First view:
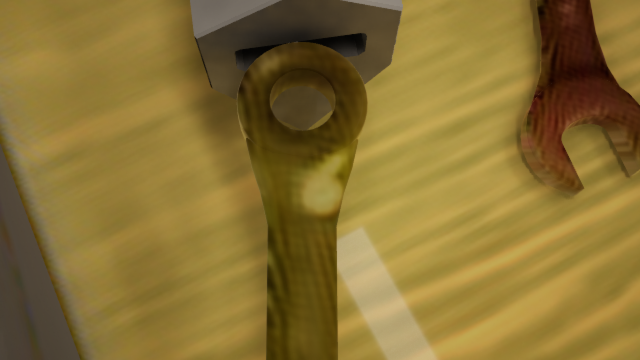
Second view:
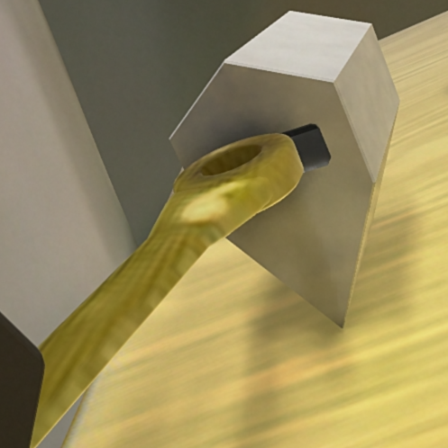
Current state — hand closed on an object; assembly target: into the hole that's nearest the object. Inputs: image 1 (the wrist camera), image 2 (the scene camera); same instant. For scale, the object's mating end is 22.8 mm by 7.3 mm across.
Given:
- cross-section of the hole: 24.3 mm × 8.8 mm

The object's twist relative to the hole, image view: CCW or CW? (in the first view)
CW
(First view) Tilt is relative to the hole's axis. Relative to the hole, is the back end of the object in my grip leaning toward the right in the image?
No
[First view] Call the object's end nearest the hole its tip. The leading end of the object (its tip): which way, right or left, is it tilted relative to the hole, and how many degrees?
Right, 8°
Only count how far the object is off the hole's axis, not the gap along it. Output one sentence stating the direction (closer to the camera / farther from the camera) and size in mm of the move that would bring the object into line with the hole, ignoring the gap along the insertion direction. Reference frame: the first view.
Move it 2.2 mm farther from the camera.
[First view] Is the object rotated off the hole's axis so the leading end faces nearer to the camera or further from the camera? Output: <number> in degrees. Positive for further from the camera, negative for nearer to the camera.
0
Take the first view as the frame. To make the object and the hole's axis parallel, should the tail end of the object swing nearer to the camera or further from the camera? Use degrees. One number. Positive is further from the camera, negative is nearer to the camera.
0
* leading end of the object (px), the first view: [301, 48]
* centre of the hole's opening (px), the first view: [301, 52]
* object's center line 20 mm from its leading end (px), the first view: [302, 152]
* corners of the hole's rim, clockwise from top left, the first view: [233, 50], [367, 32], [364, 54], [238, 72]
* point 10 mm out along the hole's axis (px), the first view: [309, 102]
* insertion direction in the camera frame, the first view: [-0.15, -0.94, 0.30]
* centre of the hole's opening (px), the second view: [267, 160]
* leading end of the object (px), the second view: [263, 150]
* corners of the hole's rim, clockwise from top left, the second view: [205, 158], [316, 121], [334, 163], [223, 196]
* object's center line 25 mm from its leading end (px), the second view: [202, 215]
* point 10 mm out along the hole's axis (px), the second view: [252, 181]
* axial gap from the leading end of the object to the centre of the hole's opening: 0.3 mm
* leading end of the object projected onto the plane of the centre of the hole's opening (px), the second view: [263, 150]
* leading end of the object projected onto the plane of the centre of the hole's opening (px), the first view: [301, 46]
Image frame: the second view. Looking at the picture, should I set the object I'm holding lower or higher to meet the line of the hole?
lower
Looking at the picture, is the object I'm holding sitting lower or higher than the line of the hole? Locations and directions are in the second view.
higher
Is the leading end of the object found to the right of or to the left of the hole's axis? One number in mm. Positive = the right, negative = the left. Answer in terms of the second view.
-0.8
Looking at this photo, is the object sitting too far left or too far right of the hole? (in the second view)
It's sitting too far left.
